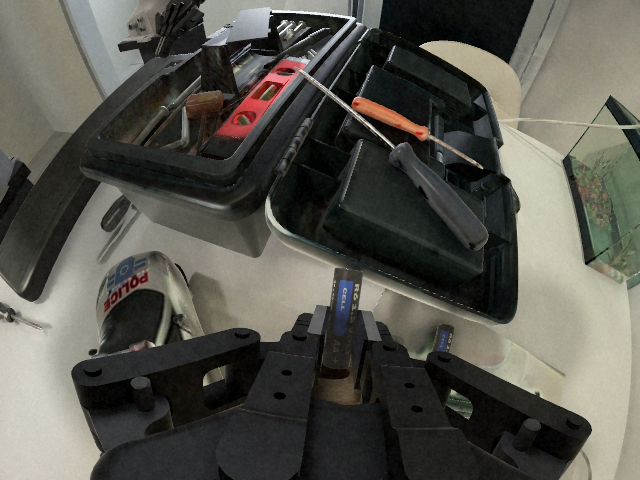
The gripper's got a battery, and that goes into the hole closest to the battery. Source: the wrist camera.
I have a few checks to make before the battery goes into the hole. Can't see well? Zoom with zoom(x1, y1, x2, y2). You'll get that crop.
zoom(270, 250, 410, 390)
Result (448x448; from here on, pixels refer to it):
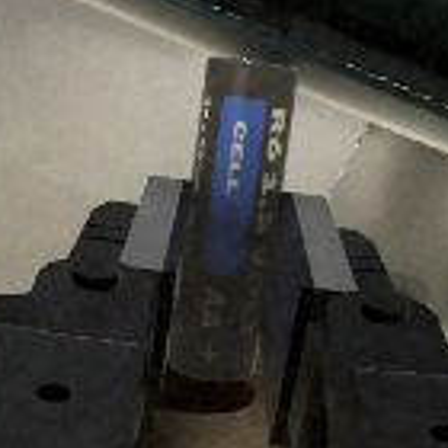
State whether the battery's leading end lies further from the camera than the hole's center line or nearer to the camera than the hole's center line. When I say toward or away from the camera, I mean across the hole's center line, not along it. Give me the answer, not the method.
Further
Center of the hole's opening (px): [191, 388]
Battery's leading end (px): [208, 371]
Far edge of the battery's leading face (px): [210, 357]
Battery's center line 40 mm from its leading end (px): [245, 122]
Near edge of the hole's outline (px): [187, 413]
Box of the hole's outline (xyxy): [127, 365, 256, 414]
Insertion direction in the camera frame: [-0.11, 0.99, -0.08]
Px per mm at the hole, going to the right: 6.5
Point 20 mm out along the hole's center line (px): [207, 266]
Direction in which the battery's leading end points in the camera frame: [-0.13, 0.99, -0.09]
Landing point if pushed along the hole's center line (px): [207, 383]
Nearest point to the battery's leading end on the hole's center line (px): [193, 376]
